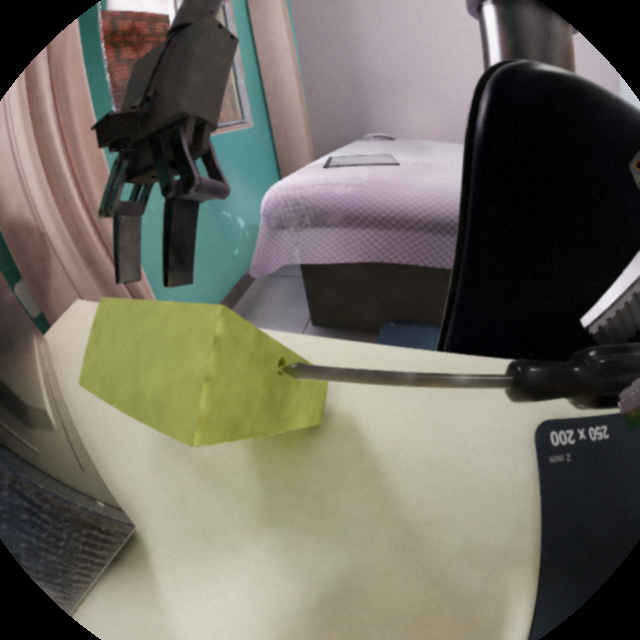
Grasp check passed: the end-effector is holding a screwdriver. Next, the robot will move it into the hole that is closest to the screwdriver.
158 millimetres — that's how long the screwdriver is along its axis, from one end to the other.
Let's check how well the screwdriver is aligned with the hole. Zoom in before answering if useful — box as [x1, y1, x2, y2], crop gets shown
[210, 290, 360, 440]
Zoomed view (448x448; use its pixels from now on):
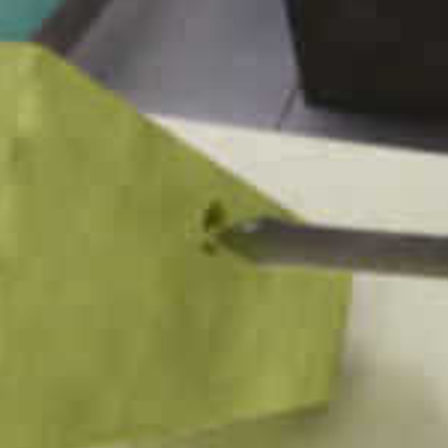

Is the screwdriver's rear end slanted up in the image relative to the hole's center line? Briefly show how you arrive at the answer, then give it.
Leading end at (188, 233)
10 mm back along its center line: (298, 245)
If it were straight, that would be at (295, 249)
The difference has a component of 5.1 px up in the image
At about 11.66 px/mm, that's 5.1 / 11.66 = 0.4 mm
Its rear end leans asin(0.4 / 10) = 2° that way, so its leading end points down in the image
Answer: Yes

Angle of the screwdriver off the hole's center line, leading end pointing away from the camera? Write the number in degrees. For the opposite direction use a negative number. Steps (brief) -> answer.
If it were straight, the screwdriver would be seen about 66° from end-on
It's seen about 69° from end-on
Its rear end leans 69 - 66 = 3° away from the camera, so its leading end points toward the camera
Answer: -3

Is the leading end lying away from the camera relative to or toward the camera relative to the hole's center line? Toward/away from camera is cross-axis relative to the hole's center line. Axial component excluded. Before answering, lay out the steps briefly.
Leading end at (188, 233), hole at (213, 228)
Gap along the axis ≈ 1.9 mm
Pushed straight in, it lands at (169, 230)
Its miss has a component of 43.1 px toward the camera
Scale that way ≈ 4.23 px/mm
Offset = 43.1 / 4.23 = 10.2 mm
Answer: Toward

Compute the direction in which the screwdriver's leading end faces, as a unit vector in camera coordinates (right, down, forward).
[-0.98, -0.05, 0.20]

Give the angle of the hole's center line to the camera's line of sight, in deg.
68°

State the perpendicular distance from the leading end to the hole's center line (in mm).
10.2 mm
